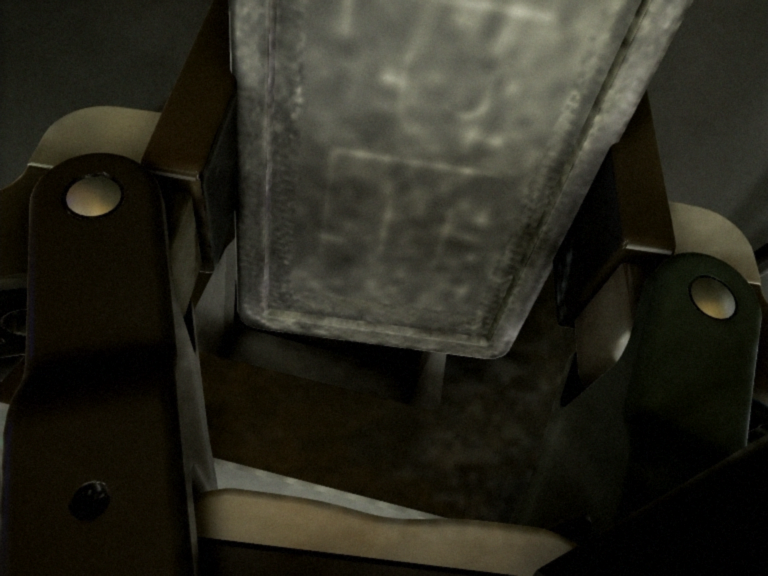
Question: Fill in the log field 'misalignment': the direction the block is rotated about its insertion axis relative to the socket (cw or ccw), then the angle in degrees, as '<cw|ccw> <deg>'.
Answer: ccw 6

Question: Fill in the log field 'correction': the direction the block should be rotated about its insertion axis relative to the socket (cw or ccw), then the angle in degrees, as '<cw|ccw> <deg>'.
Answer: cw 6

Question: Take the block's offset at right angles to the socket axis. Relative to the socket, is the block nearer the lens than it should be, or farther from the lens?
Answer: Farther

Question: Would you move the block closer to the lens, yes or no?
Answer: Yes

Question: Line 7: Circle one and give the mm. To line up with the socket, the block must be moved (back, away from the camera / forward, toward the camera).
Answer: Forward, toward the camera, 3.4 mm

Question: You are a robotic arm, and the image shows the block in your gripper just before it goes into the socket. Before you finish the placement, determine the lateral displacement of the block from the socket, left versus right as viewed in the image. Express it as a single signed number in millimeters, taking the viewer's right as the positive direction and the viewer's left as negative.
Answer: +8.3 mm

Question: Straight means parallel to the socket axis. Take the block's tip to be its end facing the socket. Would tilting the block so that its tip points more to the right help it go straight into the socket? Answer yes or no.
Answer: no

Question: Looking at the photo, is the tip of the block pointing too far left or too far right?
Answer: It's pointing too far right.
